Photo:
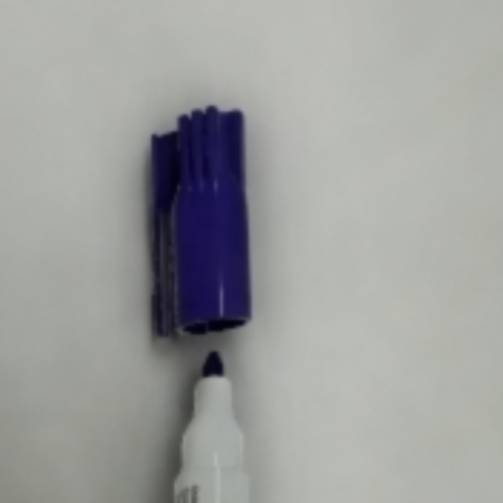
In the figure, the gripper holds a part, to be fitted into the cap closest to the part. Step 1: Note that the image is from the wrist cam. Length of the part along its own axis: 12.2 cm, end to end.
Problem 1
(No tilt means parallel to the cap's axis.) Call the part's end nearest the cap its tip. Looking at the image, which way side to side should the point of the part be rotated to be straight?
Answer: Left
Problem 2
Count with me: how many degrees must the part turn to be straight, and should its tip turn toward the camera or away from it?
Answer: 22 degrees, toward the camera.
